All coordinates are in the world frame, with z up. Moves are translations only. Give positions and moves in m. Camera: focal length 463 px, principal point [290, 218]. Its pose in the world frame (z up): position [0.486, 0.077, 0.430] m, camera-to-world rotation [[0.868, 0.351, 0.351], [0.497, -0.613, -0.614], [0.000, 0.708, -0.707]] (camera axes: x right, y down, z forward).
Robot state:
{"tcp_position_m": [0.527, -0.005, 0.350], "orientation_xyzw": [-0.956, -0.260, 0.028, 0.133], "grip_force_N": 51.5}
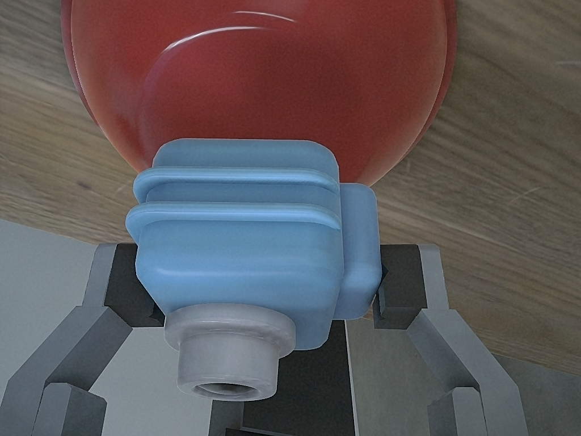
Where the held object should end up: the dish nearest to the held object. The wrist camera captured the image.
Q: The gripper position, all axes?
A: [0.527, -0.005, 0.350]

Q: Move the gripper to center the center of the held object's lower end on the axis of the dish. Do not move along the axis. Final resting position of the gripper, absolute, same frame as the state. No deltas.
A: [0.529, -0.013, 0.350]
